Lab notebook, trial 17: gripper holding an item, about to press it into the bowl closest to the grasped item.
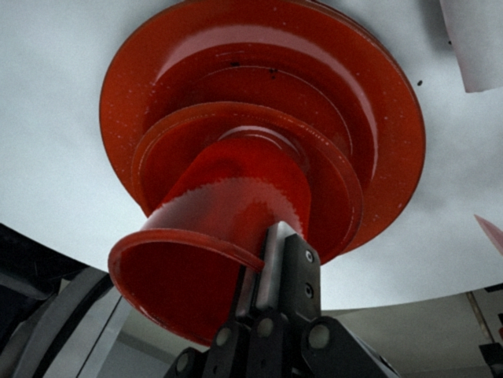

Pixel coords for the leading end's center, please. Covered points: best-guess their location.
(249, 190)
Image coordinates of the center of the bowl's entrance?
(239, 211)
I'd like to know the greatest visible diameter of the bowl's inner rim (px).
214 px
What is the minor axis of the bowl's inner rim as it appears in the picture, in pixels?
148 px
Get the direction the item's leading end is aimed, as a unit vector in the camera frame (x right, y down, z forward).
[0.25, -0.62, 0.74]
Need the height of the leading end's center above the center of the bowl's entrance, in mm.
5.1 mm
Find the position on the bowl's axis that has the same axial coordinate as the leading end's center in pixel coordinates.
(238, 216)
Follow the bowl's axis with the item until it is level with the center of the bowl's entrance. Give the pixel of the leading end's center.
(250, 185)
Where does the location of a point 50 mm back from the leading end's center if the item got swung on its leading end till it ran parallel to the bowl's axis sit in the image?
(230, 254)
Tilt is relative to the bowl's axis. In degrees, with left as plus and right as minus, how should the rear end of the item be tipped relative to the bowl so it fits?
-4°
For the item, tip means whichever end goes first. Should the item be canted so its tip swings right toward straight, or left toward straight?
Left
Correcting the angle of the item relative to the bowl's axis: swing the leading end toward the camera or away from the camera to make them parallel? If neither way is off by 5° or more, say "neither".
neither
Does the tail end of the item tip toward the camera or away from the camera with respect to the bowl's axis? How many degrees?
toward, 1°
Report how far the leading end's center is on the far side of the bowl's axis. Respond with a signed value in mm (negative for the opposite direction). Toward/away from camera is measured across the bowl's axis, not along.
-27.0
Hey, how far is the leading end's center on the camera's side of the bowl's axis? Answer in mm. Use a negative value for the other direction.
27.0
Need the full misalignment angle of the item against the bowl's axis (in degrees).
4°
